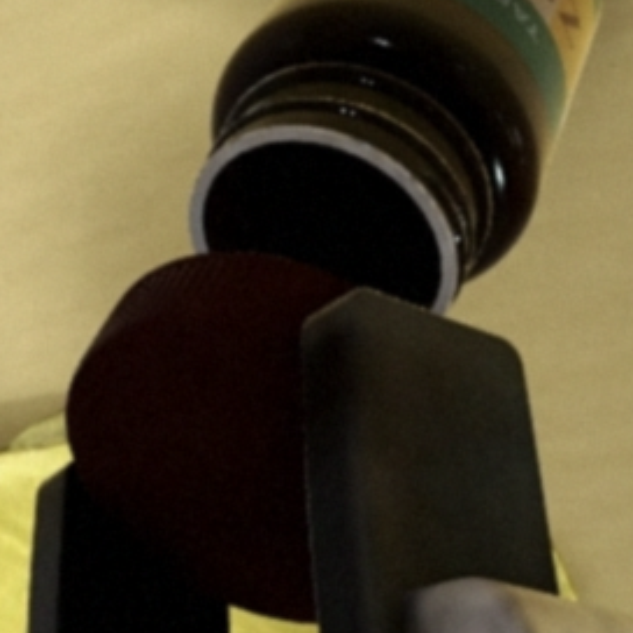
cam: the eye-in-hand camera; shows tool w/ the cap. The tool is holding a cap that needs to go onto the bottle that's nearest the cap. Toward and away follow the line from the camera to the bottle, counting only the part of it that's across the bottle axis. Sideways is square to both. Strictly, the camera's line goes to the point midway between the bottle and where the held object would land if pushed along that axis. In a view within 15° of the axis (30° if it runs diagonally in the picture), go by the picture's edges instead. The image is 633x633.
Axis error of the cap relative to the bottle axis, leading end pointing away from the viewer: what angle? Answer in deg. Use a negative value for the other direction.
-1

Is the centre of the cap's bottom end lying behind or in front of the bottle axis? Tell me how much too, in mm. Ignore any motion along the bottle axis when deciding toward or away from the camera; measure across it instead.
in front, 4.4 mm

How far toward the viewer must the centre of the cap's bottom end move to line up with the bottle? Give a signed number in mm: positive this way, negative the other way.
-4.4

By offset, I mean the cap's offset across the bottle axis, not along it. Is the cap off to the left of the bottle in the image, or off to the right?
It's off to the right.

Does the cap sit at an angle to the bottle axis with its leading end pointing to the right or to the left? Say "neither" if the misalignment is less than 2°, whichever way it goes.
neither
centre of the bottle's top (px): (317, 249)
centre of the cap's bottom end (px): (283, 410)
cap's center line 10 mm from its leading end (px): (247, 480)
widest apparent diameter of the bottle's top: 284 px
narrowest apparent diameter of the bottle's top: 213 px
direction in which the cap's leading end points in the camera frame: [0.35, -0.52, 0.78]
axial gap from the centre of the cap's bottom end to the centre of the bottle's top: 29.8 mm
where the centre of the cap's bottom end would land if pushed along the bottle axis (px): (366, 245)
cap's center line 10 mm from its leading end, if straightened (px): (248, 479)
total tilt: 1°
